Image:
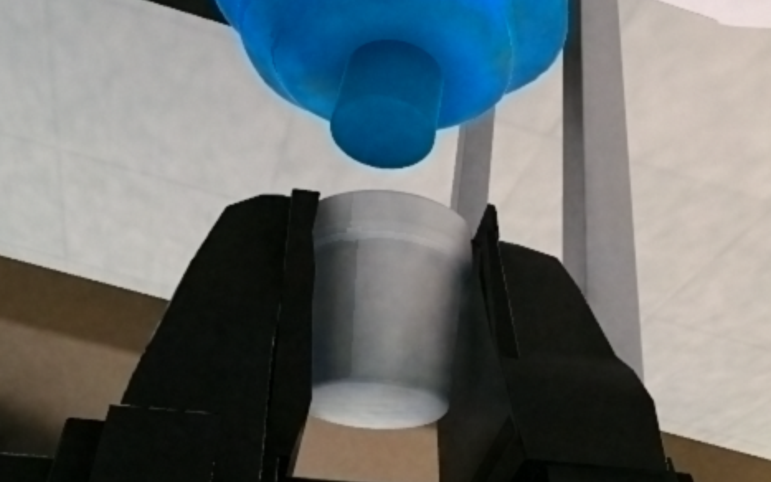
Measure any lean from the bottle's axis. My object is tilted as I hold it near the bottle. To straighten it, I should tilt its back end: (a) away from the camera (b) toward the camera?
b

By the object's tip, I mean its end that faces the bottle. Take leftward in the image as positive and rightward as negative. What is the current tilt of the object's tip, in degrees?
5.9°

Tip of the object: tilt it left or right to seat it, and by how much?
Right by 5.9°

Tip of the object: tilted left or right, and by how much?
Left by 5.9°

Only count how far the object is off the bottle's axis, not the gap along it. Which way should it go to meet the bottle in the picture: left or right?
Left

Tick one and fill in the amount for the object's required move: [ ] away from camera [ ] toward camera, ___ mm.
Toward camera, 5 mm
